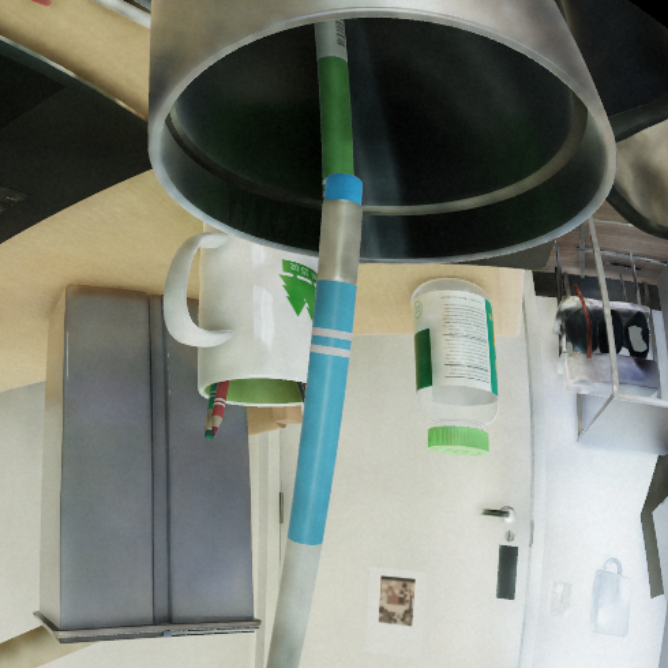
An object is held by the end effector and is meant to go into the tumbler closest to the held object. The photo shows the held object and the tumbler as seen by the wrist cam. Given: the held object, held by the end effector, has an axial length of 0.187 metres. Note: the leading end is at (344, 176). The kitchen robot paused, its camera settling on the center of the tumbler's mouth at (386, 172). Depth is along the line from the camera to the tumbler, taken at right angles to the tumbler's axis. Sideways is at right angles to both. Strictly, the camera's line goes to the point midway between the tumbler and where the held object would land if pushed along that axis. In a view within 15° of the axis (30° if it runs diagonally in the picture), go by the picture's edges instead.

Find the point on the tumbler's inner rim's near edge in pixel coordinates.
(367, 18)
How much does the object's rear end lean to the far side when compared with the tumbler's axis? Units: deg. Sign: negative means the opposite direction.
18
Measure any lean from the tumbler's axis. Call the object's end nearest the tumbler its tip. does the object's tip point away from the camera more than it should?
no
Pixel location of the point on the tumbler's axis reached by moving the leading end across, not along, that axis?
(388, 181)
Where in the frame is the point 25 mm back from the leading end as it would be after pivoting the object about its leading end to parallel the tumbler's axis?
(356, 300)
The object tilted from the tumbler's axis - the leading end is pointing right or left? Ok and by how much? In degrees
right, 9°
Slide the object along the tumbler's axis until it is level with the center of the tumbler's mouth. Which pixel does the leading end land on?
(343, 166)
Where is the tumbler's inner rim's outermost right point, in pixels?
(599, 195)
